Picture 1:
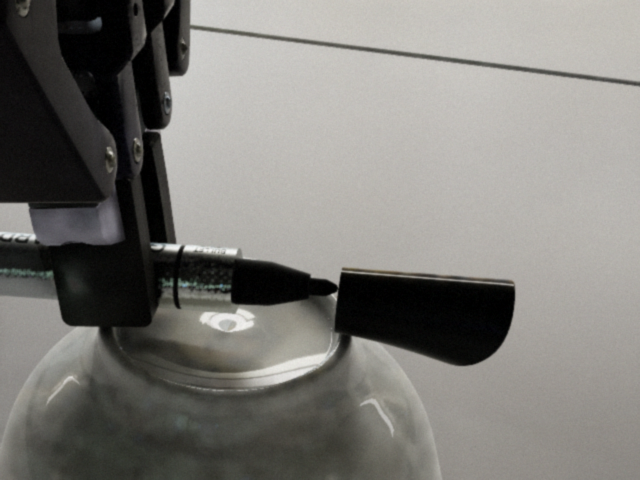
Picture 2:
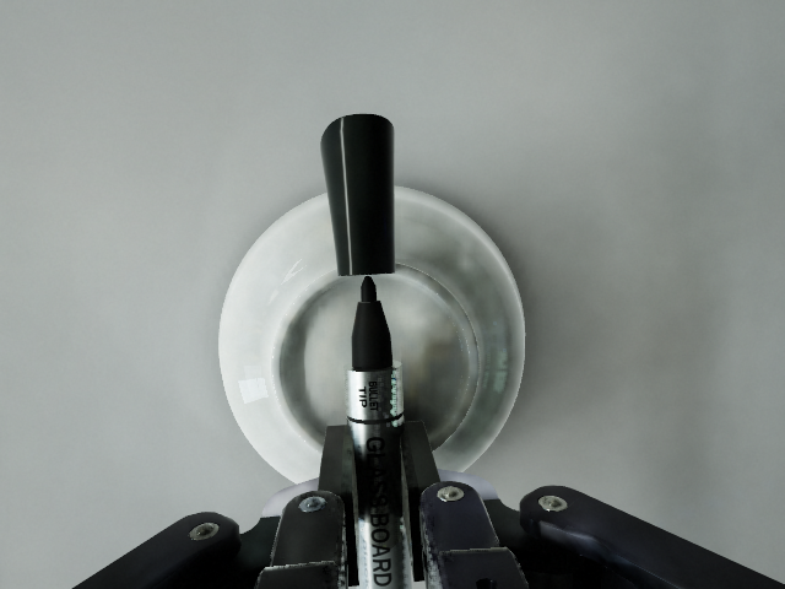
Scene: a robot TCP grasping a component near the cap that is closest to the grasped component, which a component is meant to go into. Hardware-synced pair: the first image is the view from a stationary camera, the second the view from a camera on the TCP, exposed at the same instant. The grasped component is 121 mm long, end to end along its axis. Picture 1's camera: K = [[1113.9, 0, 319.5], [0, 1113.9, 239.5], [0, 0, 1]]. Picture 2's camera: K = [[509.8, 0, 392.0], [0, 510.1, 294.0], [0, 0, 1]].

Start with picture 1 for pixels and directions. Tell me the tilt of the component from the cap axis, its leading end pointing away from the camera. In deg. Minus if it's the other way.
-2
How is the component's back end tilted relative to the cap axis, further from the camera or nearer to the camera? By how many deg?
further, 2 degrees
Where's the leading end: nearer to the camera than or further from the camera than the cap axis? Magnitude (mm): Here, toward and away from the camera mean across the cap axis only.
nearer, 2.0 mm
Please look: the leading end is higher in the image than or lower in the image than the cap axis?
higher
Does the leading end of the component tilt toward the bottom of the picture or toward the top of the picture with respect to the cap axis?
up
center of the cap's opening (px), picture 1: (338,299)
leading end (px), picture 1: (338,288)
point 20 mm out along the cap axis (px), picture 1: (254,290)
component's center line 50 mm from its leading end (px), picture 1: (127,273)
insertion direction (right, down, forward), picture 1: [0.99, 0.11, -0.07]
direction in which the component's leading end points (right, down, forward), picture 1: [0.99, 0.07, -0.10]
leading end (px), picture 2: (367,275)
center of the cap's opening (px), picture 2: (366,274)
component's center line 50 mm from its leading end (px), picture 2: (377,460)
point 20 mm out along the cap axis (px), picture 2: (370,348)
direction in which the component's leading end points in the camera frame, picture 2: [-0.05, -1.00, -0.08]
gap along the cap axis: 0.3 mm
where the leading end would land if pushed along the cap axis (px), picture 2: (367,274)
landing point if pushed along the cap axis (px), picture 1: (339,288)
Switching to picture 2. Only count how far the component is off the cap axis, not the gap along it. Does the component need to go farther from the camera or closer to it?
Farther from the camera, by 3.3 mm.
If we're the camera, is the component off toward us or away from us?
toward us
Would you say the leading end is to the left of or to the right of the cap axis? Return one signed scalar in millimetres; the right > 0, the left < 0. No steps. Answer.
0.3
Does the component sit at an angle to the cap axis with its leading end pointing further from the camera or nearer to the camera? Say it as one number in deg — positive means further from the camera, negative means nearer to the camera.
-3
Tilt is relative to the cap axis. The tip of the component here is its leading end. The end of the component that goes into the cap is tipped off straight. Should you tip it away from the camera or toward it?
away
